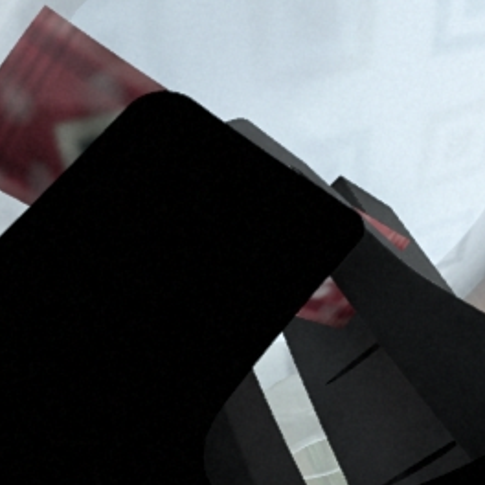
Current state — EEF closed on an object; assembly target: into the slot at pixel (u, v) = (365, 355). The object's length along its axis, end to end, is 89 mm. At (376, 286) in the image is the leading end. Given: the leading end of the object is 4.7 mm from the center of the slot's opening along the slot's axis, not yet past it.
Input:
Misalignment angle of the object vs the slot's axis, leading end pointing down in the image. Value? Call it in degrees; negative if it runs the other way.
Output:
0.5
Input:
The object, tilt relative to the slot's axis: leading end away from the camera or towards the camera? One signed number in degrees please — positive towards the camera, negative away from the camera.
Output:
0.8
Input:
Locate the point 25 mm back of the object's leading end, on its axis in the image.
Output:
(303, 255)
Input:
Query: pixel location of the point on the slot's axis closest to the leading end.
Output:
(353, 352)
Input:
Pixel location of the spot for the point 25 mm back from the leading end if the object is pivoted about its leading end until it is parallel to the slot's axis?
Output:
(304, 256)
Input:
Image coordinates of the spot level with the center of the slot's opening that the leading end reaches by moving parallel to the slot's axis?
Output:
(387, 290)
